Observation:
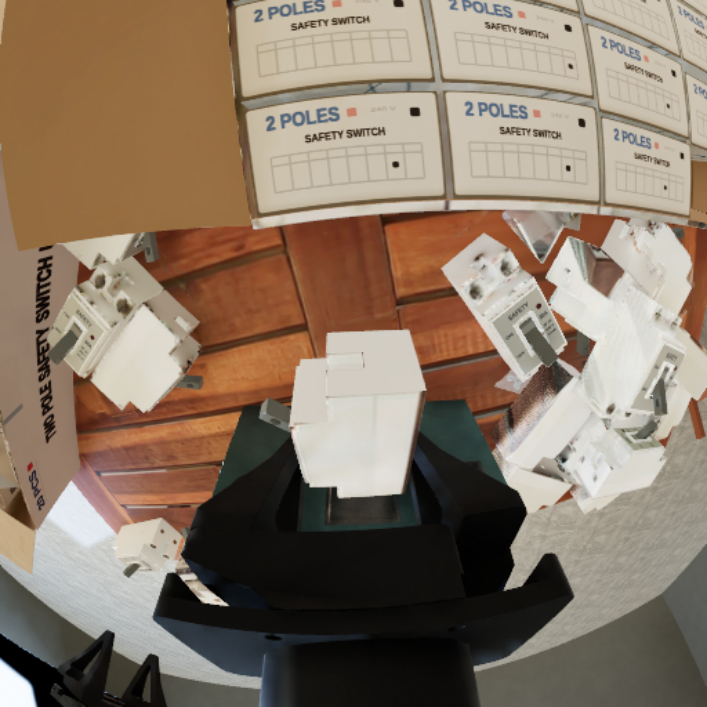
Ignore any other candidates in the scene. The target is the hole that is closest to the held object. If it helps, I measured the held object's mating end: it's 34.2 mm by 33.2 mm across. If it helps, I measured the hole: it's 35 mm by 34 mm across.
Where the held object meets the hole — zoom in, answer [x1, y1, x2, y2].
[180, 250, 490, 560]
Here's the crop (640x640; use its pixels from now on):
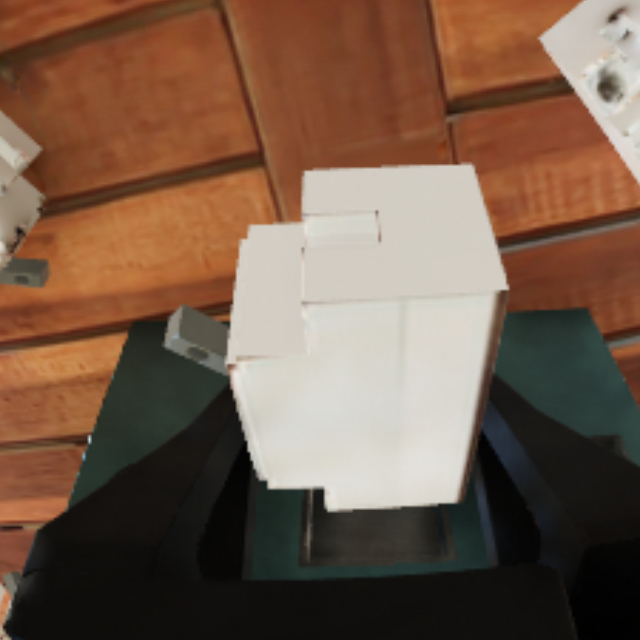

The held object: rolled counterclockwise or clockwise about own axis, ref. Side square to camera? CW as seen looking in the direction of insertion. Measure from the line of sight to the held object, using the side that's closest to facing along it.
Counterclockwise

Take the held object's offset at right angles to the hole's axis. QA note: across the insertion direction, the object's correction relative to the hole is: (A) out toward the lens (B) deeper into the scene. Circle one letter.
A

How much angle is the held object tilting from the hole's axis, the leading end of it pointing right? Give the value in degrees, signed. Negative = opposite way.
0

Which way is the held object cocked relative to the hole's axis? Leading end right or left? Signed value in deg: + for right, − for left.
0

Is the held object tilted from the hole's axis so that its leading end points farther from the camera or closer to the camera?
Farther

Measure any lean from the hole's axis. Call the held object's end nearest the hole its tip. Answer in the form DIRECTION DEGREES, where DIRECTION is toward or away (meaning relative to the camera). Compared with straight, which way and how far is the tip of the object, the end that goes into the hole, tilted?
away 16
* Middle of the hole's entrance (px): [373, 504]
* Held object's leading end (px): [390, 449]
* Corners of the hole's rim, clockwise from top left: [307, 457], [433, 453], [449, 555], [305, 561]
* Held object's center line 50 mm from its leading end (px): [393, 329]
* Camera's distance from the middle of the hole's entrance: 18.8 cm
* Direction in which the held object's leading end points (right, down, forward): [0.03, 0.74, 0.68]
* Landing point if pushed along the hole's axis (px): [390, 472]
